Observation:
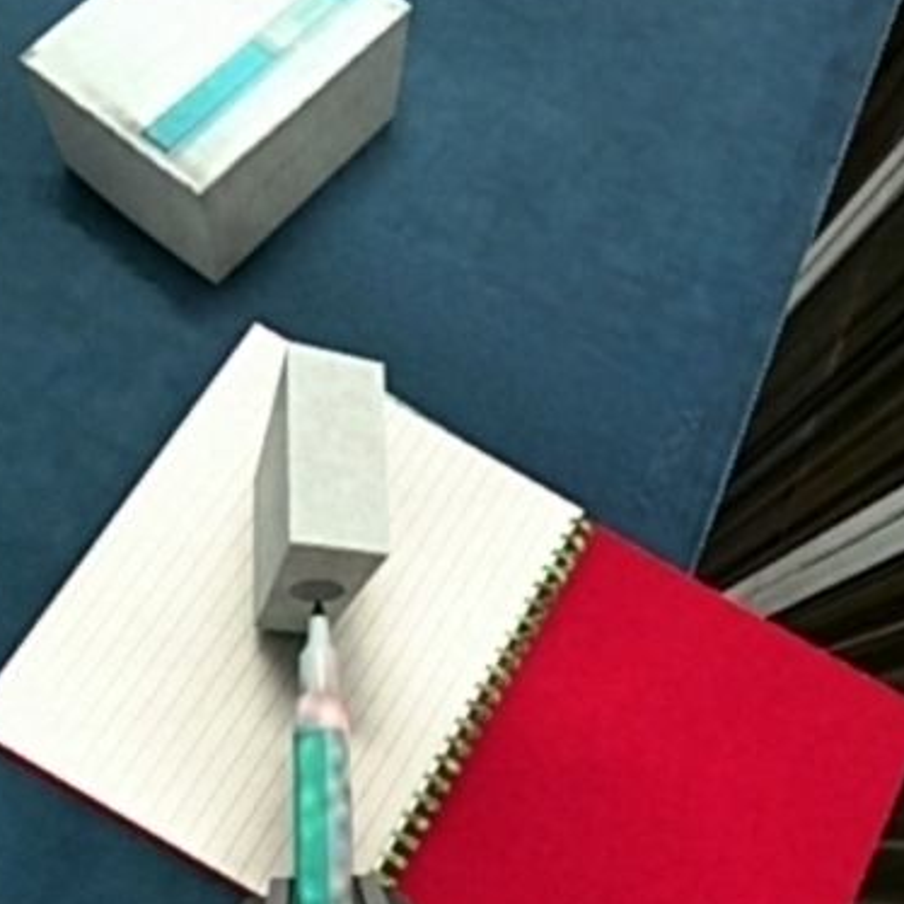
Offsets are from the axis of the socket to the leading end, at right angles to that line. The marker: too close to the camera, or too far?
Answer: Too close

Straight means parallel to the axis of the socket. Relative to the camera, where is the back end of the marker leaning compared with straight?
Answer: Toward the camera
